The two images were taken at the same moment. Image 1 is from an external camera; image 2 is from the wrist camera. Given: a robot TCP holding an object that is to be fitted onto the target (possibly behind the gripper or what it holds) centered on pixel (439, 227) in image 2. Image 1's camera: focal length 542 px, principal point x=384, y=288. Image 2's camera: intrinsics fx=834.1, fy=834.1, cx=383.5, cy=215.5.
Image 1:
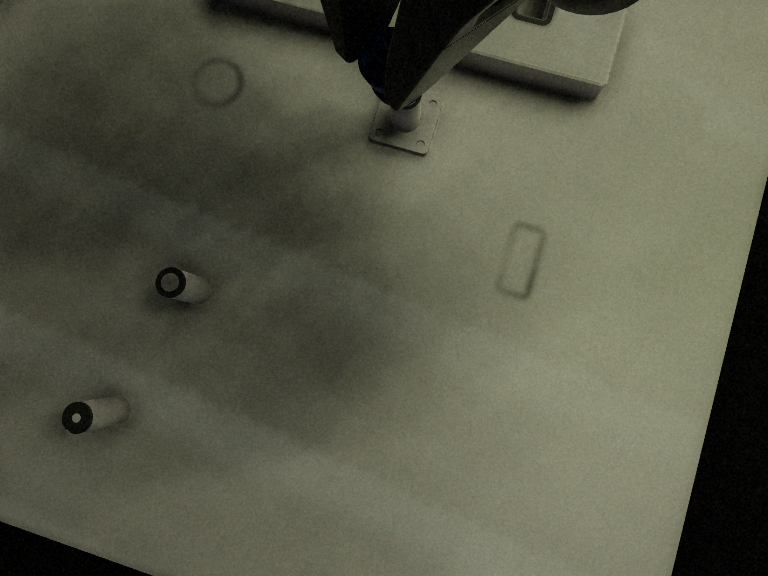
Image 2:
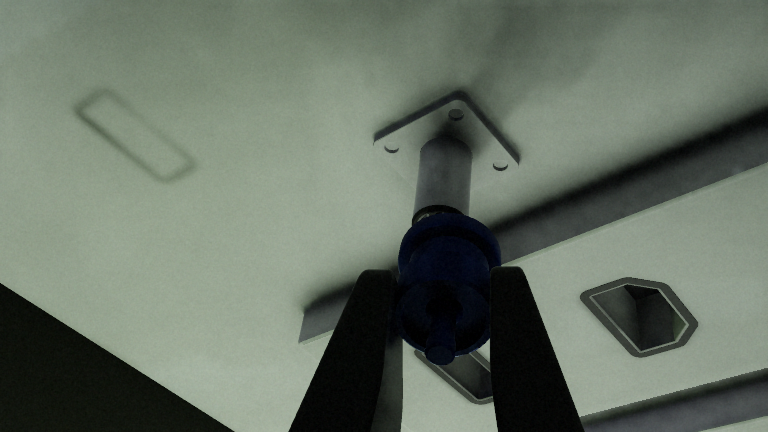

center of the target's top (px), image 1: x=405, y=93
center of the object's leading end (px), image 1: x=400, y=78
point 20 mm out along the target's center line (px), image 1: x=404, y=50
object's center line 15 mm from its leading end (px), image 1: x=385, y=56
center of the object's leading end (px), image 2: x=450, y=254
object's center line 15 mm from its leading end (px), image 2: x=443, y=320
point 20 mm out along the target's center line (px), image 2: x=430, y=340
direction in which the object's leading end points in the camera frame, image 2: [0.12, -0.52, 0.85]
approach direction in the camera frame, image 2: [0.11, -0.73, 0.68]
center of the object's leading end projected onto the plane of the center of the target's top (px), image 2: x=452, y=227
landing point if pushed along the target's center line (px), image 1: x=400, y=88
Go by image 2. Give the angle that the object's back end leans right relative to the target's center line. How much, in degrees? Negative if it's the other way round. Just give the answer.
-1
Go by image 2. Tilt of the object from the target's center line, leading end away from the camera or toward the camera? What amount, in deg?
15 degrees away
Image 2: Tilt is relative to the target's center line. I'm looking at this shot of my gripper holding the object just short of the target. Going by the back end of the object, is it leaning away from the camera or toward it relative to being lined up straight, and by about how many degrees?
Toward the camera, 15°
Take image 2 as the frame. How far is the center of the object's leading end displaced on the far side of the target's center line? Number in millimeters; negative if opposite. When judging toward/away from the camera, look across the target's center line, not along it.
0
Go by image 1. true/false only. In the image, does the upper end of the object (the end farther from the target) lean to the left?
true
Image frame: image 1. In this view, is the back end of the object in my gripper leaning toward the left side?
Yes
